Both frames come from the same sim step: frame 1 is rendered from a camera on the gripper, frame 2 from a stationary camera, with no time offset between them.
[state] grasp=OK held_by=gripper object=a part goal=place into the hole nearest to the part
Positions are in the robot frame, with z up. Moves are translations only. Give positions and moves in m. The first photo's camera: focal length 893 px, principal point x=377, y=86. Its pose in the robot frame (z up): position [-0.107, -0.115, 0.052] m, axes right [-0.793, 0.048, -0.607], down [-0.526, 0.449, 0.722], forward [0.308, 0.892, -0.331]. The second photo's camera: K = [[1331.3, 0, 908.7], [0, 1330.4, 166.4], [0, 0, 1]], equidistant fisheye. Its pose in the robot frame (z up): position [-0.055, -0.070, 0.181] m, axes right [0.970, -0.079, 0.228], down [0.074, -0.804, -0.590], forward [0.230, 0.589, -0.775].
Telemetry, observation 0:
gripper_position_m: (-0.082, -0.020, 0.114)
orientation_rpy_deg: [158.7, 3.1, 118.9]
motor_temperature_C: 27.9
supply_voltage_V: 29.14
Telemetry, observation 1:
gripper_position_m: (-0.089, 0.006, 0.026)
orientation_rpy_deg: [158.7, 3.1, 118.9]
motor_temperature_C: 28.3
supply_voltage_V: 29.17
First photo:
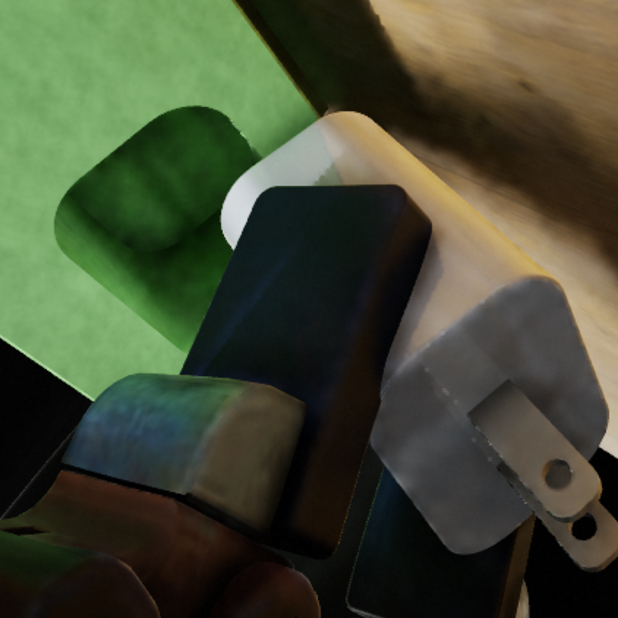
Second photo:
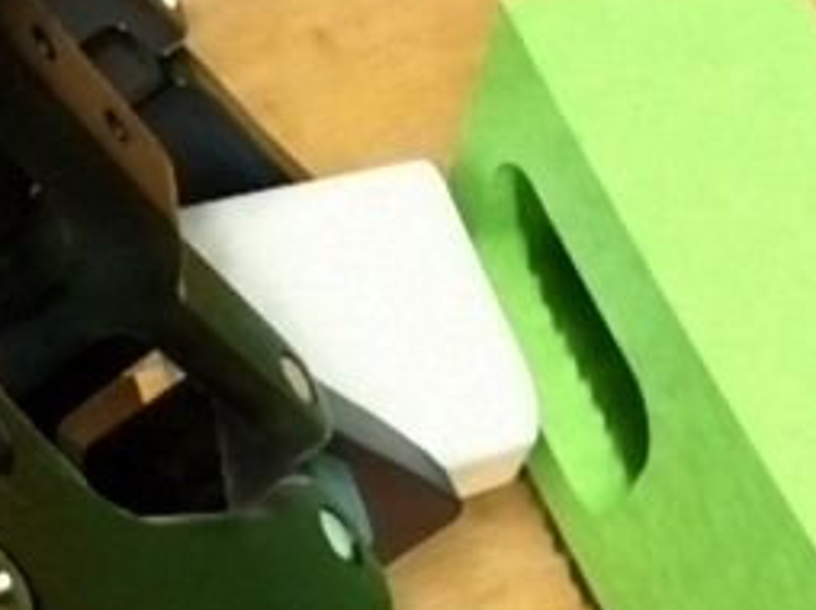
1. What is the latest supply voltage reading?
29.17 V
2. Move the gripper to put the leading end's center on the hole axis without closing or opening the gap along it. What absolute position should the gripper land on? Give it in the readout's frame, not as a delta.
(-0.079, -0.005, 0.040)
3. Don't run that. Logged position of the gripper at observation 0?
(-0.082, -0.020, 0.114)
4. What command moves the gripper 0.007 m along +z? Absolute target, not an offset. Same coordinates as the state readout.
(-0.089, 0.006, 0.033)
